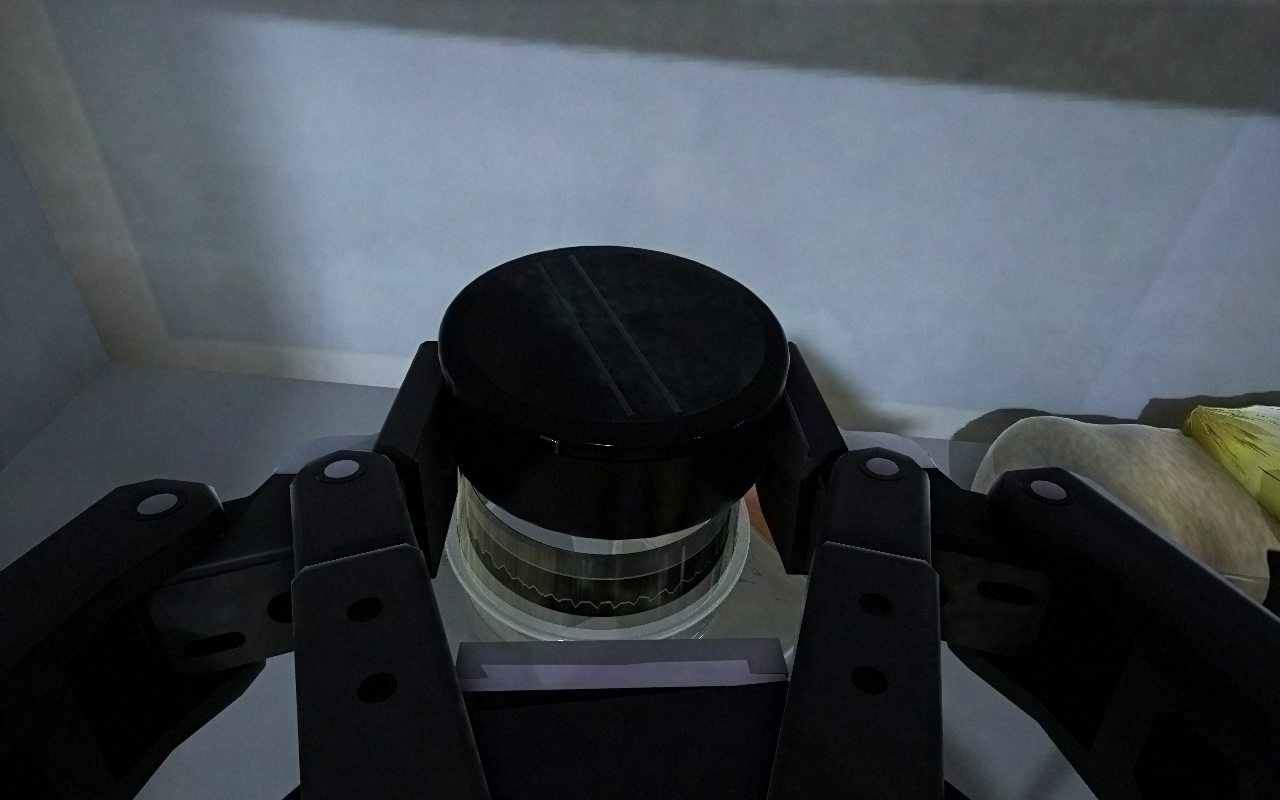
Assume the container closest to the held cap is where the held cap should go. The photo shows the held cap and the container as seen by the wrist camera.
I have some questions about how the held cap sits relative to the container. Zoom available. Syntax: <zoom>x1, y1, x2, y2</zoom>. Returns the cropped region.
<zoom>260, 190, 870, 800</zoom>
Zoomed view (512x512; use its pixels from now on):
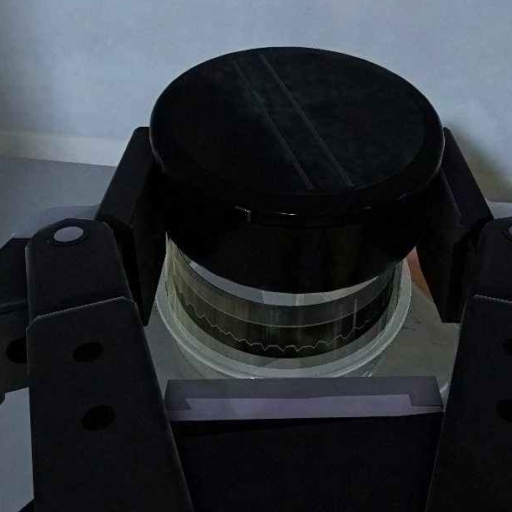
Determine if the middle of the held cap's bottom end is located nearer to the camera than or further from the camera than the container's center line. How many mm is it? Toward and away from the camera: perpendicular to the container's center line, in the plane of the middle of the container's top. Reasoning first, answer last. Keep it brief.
Lower end at (294, 192), container at (288, 216)
Gap along the axis ≈ 3.1 mm
Pushed straight on, it lands at (293, 203)
Its miss has a component of 13.6 px further from the camera
Scale that way ≈ 3.28 px/mm
Offset = 13.6 / 3.28 = 4.1 mm
=> Further, 4.1 mm
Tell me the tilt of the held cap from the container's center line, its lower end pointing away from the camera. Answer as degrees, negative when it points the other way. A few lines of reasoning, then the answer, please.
Lower end at (294, 192)
10 mm back along its center line: (296, 153)
If it were straight, that would be at (297, 153)
The difference has a component of 0.0 px further from the camera
At about 3.1 px/mm, that's 0.0 / 3.1 = 0.0 mm
Its back end leans asin(0.0 / 10) = 0° that way
=> 0
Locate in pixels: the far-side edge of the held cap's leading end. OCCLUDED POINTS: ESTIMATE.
(299, 117)
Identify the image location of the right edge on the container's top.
(408, 224)
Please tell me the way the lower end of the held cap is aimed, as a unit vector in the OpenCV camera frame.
[-0.07, 0.77, 0.63]
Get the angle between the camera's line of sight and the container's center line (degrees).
47°
